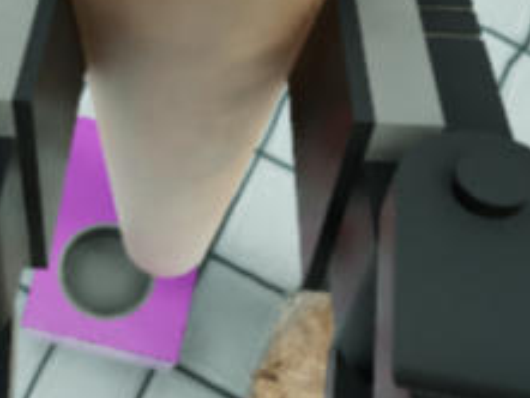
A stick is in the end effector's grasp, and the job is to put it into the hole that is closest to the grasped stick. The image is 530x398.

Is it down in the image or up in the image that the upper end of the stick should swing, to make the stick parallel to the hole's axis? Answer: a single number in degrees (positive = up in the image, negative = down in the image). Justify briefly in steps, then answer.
Bottom at (166, 234)
50 mm back along its center line: (169, 205)
If it were straight, that would be at (185, 190)
The difference has a component of 14.3 px down in the image
At about 3.69 px/mm, that's 14.3 / 3.69 = 3.9 mm
Its upper end leans asin(3.9 / 50) = 4° that way, so its bottom points up in the image
=> 4
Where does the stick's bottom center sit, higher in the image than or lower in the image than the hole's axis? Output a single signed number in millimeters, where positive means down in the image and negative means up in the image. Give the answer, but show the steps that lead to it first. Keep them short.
Bottom at (166, 234), hole at (106, 270)
Gap along the axis ≈ 25.3 mm
Pushed straight in, it lands at (159, 251)
Its miss has a component of 19.4 px up in the image
Scale that way ≈ 2.83 px/mm
Offset = 19.4 / 2.83 = 6.9 mm
=> -6.9
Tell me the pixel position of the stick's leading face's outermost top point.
(165, 192)
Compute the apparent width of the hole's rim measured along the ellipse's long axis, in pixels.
91 px
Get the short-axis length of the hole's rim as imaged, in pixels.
88 px
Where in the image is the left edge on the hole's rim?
(61, 270)
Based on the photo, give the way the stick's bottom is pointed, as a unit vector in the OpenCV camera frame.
[0.09, 0.15, 0.98]
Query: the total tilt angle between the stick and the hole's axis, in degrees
7°
